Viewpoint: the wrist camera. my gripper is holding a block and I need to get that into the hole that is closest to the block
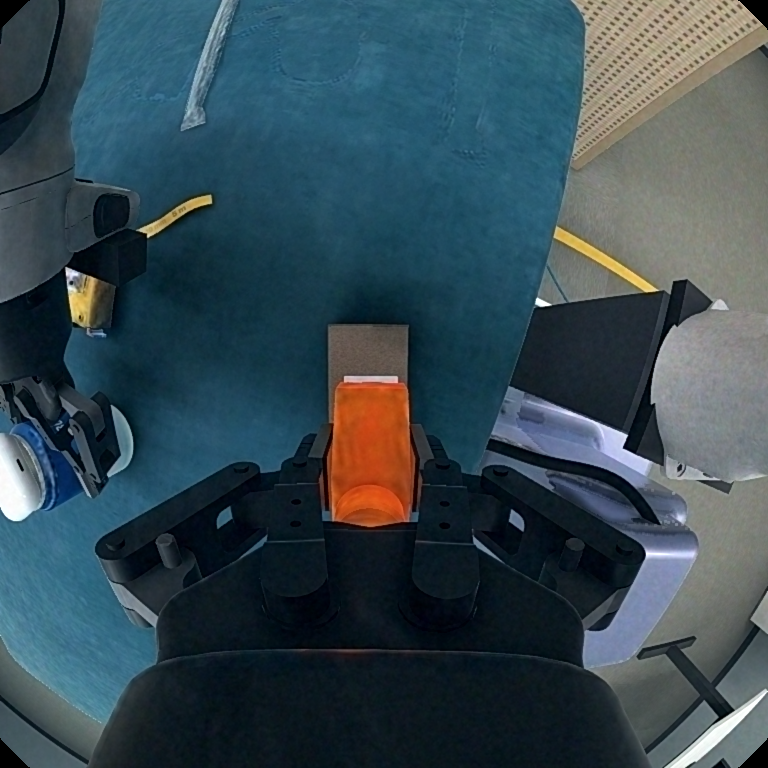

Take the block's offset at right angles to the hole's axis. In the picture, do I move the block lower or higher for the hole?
Move it lower in the picture.
